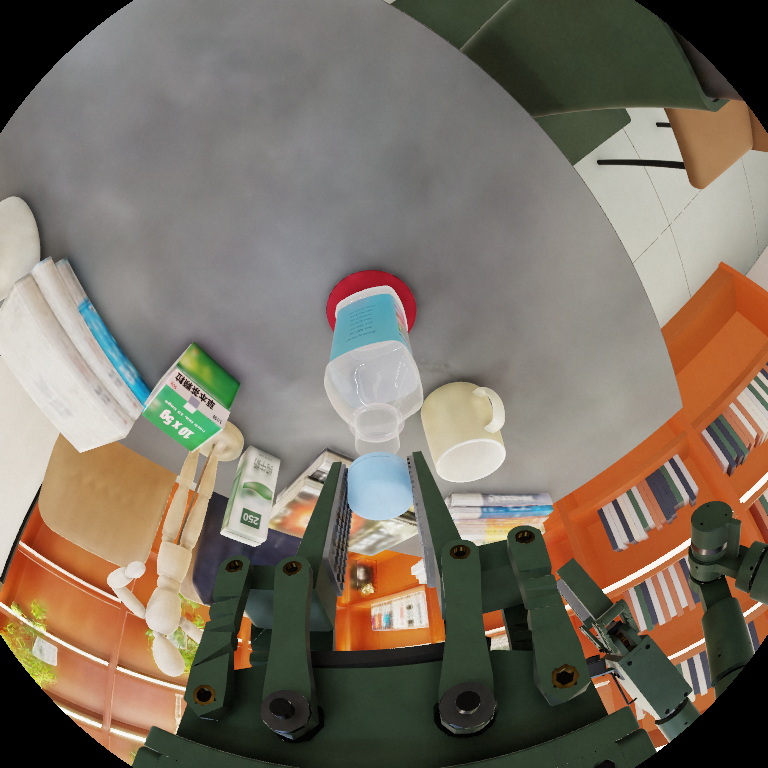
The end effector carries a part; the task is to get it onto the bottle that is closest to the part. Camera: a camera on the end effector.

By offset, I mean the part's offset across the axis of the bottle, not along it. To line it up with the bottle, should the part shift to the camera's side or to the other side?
the other side
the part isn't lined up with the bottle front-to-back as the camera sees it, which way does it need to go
back, away from the camera
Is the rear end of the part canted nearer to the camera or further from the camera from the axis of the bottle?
Nearer
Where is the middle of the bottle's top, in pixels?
[376, 424]
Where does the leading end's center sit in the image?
[378, 473]
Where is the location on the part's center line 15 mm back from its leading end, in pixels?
[380, 496]
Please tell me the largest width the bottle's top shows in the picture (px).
56 px
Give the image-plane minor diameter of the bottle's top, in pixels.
39 px
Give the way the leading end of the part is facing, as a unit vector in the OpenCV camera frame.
[-0.06, -0.50, 0.86]
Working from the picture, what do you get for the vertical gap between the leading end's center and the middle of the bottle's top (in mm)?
38.0 mm
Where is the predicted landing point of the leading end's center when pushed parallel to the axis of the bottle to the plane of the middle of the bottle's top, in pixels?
[376, 420]
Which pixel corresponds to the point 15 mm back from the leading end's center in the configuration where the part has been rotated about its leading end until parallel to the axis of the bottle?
[380, 499]
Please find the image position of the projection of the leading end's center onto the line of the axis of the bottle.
[379, 477]
